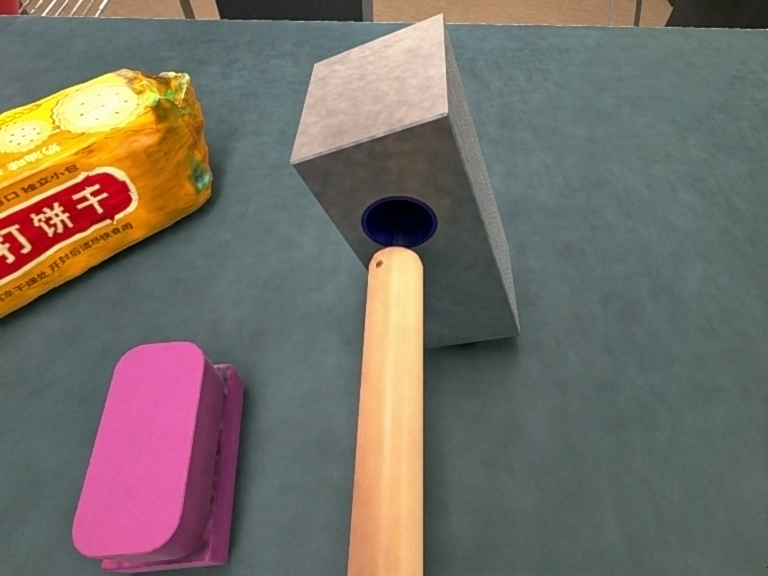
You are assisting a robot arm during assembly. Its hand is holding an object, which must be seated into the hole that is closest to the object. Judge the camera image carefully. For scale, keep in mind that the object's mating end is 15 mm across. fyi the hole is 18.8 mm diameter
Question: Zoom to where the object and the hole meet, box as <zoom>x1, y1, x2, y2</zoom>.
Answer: <zoom>220, 110, 530, 420</zoom>
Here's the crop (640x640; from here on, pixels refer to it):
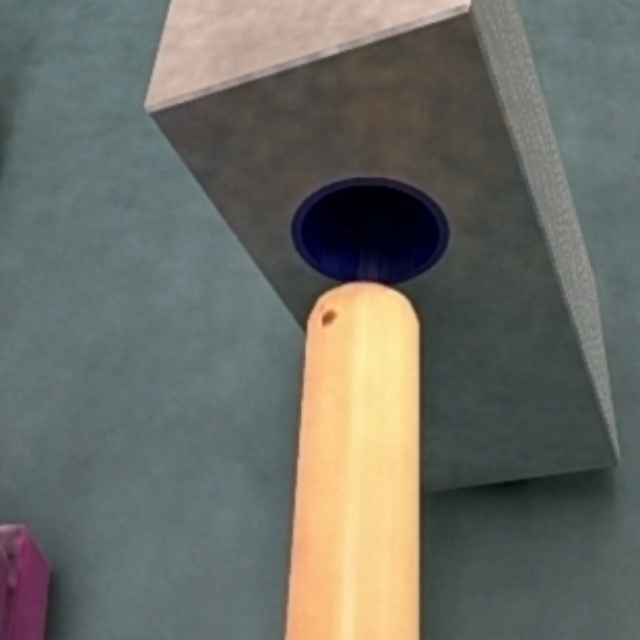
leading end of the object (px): [364, 296]
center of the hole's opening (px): [369, 235]
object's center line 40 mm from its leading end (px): [354, 583]
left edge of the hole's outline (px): [300, 233]
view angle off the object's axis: 56°
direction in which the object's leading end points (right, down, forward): [0.04, -0.87, 0.49]
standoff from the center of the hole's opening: 6.4 mm
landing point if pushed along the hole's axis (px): [365, 261]

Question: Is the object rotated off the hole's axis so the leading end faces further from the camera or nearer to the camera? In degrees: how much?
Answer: nearer, 5°

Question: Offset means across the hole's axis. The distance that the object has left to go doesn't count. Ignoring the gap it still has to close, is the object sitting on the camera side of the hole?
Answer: No

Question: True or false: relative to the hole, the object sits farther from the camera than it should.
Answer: True
